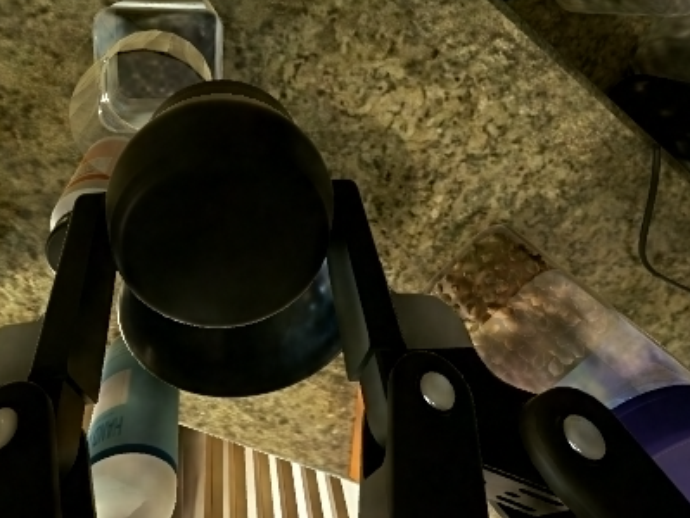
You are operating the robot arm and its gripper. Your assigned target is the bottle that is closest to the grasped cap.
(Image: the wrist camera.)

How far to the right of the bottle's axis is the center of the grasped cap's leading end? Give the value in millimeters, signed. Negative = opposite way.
+23.2

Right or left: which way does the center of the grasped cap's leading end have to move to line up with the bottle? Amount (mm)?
Left, 23.2 mm

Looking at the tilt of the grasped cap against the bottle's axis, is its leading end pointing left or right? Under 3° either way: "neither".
Right

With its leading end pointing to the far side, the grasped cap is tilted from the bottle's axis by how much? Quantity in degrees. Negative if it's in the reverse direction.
0

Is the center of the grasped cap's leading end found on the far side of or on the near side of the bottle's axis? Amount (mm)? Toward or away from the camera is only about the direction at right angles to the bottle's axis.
Far side, 7.7 mm

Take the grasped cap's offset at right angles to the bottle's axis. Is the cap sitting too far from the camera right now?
Yes

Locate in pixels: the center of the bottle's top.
[145, 122]

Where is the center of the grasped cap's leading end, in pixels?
[221, 156]

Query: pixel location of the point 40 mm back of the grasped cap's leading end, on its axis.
[221, 240]

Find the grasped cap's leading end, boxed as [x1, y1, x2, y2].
[142, 79, 300, 223]

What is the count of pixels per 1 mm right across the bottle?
3.4

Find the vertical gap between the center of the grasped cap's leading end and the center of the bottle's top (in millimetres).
5.7 mm

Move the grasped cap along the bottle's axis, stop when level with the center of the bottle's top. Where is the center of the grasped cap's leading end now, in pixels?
[220, 148]
